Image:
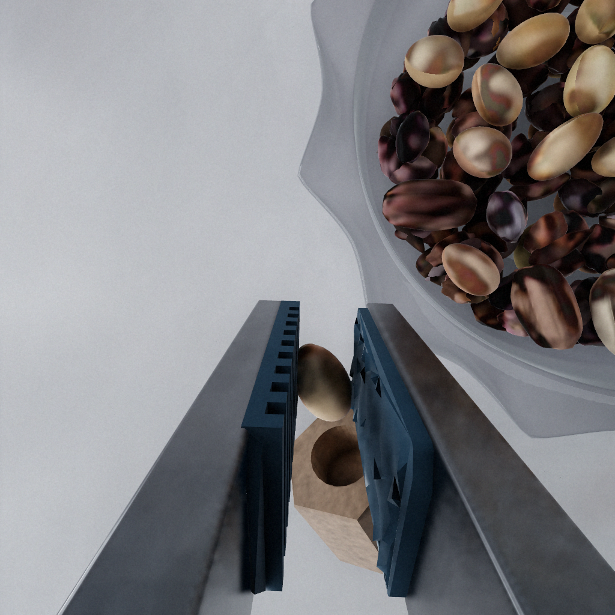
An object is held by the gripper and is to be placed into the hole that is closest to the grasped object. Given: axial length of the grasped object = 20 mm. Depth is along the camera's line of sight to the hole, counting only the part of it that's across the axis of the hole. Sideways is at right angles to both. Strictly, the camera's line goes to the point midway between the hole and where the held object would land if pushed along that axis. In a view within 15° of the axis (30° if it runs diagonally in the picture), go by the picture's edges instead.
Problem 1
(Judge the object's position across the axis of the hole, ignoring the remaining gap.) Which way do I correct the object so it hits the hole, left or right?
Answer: left
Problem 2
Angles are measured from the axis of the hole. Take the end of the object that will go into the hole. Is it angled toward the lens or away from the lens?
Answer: Toward the lens
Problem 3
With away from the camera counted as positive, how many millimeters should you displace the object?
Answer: 2.4 mm
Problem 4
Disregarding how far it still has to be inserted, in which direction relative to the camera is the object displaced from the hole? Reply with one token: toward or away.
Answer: toward
